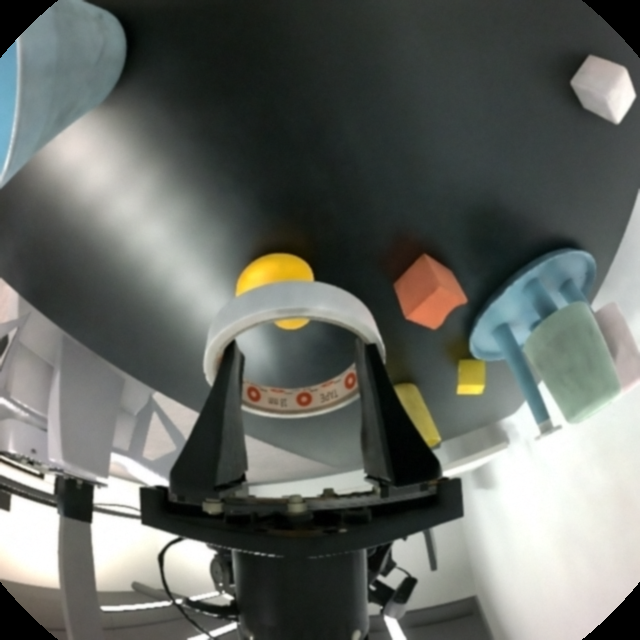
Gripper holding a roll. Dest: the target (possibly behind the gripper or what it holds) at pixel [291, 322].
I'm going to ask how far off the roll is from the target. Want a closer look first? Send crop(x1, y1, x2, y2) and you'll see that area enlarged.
crop(170, 200, 470, 500)
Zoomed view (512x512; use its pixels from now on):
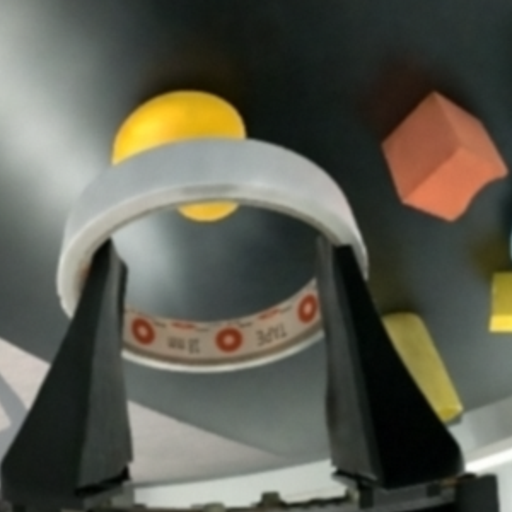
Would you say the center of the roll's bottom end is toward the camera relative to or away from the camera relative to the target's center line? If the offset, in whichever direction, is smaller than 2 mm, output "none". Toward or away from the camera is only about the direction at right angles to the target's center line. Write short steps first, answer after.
Leading end at (210, 253), target at (207, 209)
Gap along the axis ≈ 17.8 mm
Pushed straight on, it lands at (207, 209)
Its miss has a component of 0.8 px toward the camera
Scale that way ≈ 1.9 px/mm
Offset = 0.8 / 1.9 = 0.4 mm
Answer: none
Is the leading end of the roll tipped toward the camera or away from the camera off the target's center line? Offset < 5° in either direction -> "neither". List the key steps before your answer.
Leading end at (210, 253)
10 mm back along its center line: (213, 279)
If it were straight, that would be at (213, 281)
The difference has a component of 2.0 px toward the camera
At about 1.72 px/mm, that's 2.0 / 1.72 = 1.2 mm
Its tail end leans asin(1.2 / 10) = 7° that way, so its leading end points away from the camera
Answer: away
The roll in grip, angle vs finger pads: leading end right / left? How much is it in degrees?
left, 4°
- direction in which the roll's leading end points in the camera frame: [-0.13, -0.69, 0.71]
